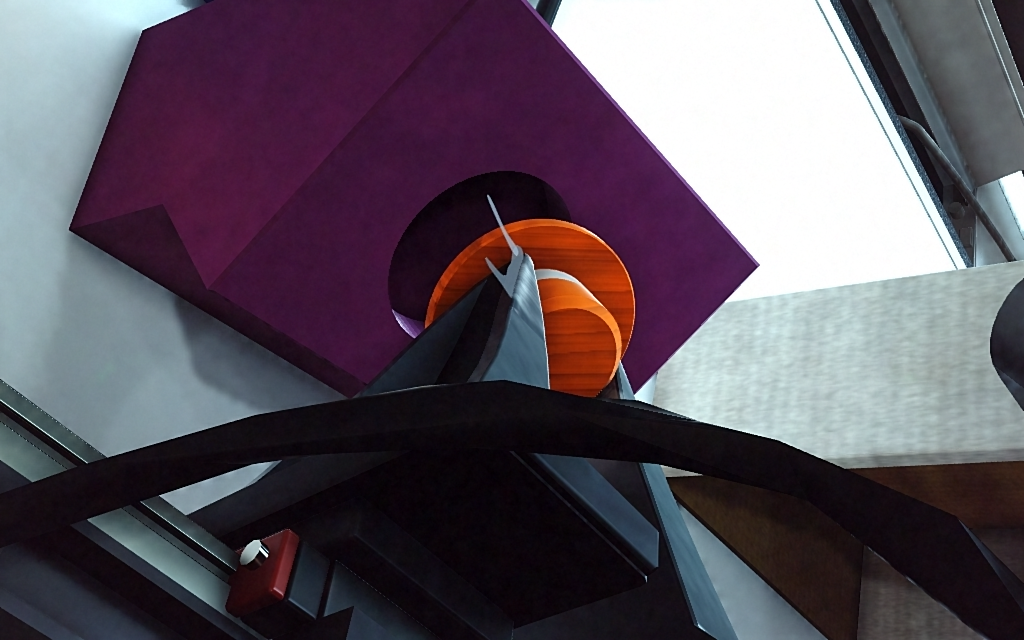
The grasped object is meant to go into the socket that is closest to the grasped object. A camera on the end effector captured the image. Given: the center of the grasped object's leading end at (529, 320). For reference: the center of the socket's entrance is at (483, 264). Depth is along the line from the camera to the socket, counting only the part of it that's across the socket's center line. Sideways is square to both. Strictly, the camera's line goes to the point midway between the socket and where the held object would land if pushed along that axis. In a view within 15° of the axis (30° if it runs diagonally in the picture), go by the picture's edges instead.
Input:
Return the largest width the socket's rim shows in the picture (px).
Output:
205 px
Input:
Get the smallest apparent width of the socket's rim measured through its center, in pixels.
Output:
154 px
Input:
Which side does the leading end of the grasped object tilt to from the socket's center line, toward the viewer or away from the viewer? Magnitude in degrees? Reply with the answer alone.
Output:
Away, 14 degrees
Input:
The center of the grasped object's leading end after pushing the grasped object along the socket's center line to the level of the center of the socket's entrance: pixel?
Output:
(479, 263)
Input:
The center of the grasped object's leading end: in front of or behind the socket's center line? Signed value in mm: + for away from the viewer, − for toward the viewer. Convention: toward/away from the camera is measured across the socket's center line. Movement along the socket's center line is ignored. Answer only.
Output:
-1
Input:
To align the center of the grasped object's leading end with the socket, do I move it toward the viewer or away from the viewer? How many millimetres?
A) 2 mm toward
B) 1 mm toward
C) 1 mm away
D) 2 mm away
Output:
C
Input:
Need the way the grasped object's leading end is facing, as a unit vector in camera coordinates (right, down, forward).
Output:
[-0.31, -0.40, 0.86]
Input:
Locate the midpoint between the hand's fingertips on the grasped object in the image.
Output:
(552, 320)
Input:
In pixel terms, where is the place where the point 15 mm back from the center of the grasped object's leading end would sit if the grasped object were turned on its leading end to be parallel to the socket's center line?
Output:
(573, 371)
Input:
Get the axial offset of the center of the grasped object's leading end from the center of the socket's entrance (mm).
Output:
19 mm
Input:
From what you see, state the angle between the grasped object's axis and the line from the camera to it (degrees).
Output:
31 degrees
